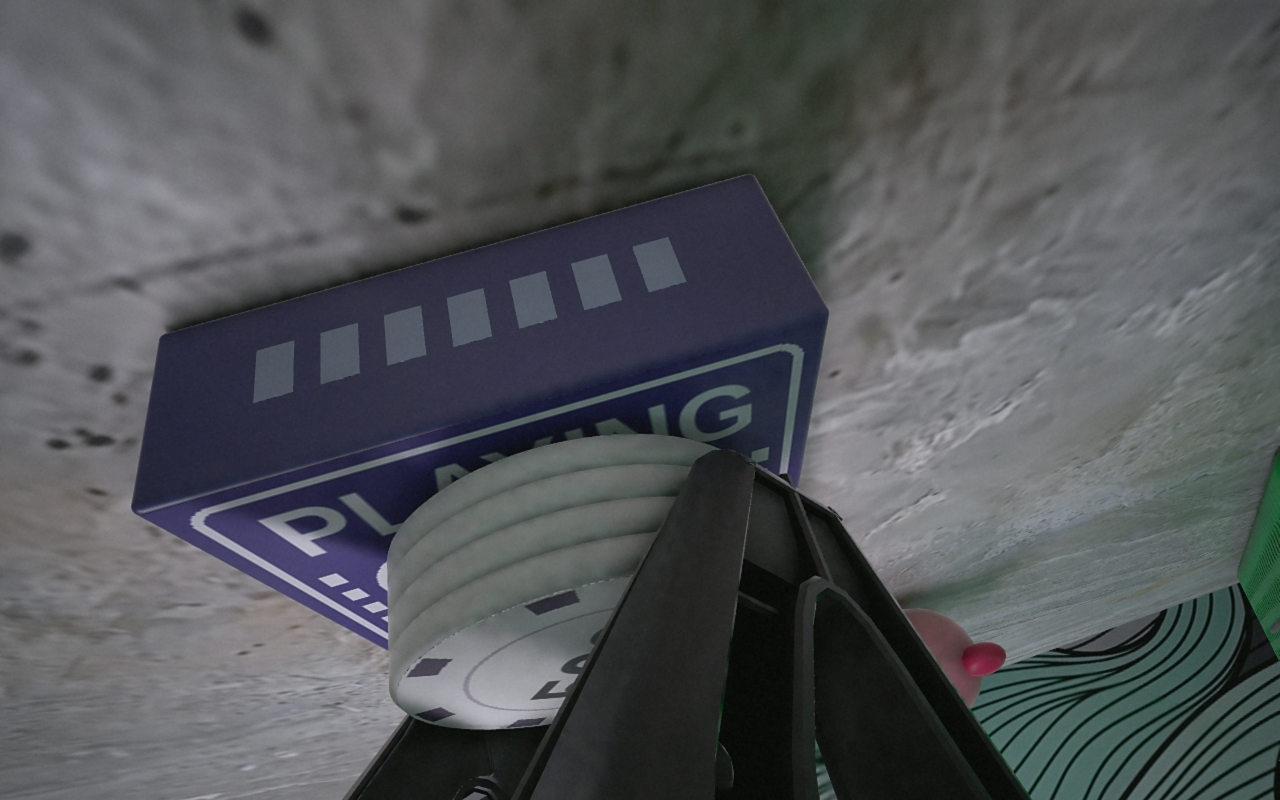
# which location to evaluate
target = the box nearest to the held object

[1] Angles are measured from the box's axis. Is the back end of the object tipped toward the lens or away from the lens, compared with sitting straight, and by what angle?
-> Toward the lens, 3°
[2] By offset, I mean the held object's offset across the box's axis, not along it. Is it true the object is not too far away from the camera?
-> Yes
